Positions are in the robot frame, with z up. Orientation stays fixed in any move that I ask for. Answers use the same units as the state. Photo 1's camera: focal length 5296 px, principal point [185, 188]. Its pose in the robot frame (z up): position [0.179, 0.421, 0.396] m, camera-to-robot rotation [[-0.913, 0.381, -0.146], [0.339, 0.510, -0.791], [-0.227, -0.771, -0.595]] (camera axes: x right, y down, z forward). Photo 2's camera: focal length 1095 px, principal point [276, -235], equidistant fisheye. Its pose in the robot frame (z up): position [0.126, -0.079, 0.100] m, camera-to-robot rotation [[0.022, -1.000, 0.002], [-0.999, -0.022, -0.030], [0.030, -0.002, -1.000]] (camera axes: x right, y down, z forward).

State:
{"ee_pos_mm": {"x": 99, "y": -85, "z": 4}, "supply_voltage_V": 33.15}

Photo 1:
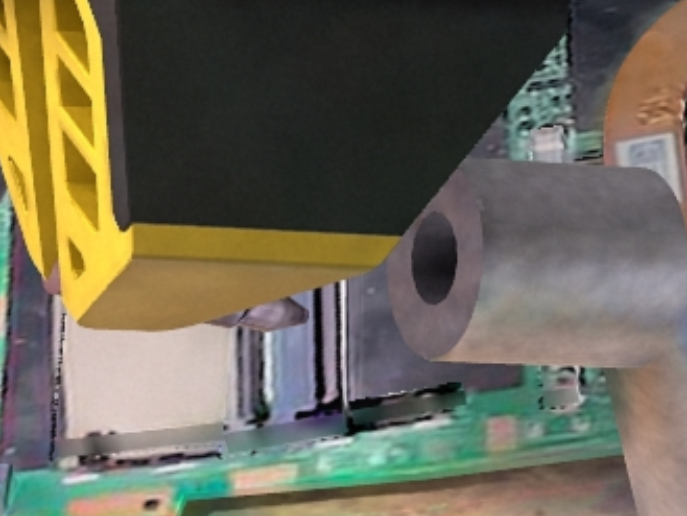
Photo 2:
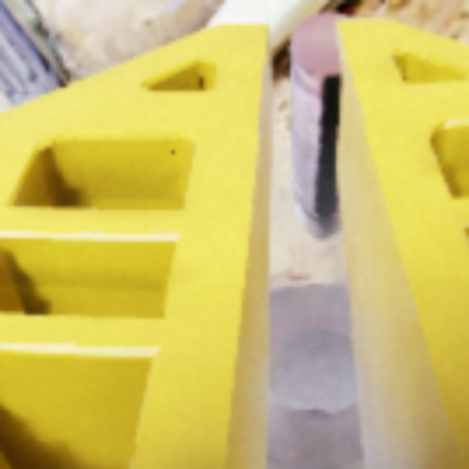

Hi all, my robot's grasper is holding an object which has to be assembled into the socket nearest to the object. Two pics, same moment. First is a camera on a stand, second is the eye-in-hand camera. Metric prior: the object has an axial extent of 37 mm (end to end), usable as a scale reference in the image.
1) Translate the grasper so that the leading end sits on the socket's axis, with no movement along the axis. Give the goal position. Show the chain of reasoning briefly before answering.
Now at {"x": 99, "y": -85, "z": 4}
Move by {"x": -5, "y": 0, "z": 8}
x: 99 - 5 = 94
y: -85 + 0 = -85
z: 4 + 8 = 12
=> {"x": 94, "y": -85, "z": 12}
